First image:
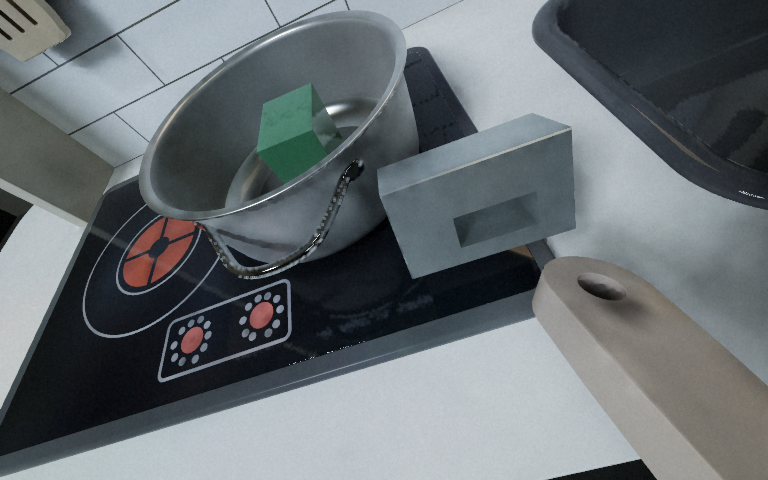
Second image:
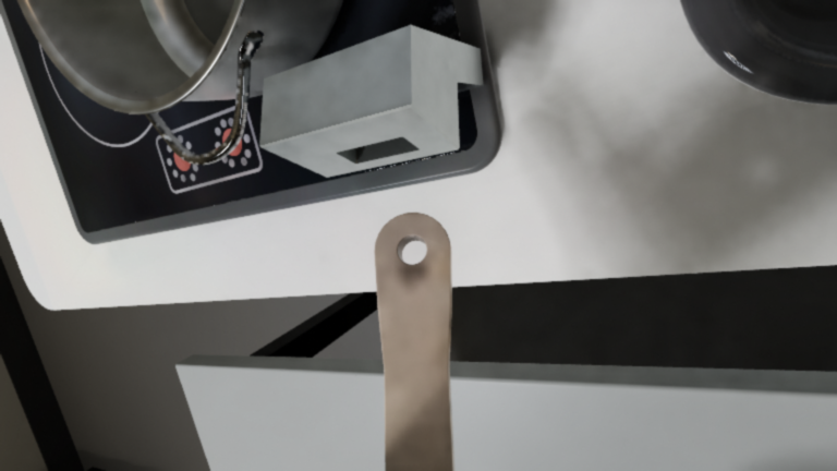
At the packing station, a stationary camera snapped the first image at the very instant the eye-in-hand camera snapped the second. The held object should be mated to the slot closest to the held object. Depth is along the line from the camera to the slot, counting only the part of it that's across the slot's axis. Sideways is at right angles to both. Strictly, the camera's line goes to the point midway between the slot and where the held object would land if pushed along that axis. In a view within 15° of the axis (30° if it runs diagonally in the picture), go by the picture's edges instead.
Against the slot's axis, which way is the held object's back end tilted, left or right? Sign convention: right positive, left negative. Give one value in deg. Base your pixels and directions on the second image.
1
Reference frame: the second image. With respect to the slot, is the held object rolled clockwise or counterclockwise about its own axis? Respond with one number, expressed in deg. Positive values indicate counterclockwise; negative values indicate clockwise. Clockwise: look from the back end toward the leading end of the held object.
-21
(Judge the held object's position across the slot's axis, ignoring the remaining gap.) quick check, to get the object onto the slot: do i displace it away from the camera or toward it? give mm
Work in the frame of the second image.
toward the camera, 1.5 mm
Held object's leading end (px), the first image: (564, 271)
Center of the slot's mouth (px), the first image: (496, 220)
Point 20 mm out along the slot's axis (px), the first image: (533, 267)
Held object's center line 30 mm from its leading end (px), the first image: (692, 411)
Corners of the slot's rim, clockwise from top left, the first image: (452, 218), (536, 190), (540, 223), (460, 248)
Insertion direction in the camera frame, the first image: [-0.05, -0.51, 0.86]
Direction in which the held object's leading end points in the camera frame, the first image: [-0.06, -0.51, 0.86]
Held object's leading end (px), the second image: (413, 215)
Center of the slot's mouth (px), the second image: (377, 151)
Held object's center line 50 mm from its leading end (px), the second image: (418, 419)
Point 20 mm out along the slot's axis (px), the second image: (377, 224)
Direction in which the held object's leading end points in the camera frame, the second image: [-0.03, -0.98, 0.20]
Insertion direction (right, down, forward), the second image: [-0.01, -0.98, 0.21]
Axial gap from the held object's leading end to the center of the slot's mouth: 17.3 mm
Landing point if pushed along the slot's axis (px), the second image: (412, 153)
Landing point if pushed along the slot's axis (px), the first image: (528, 231)
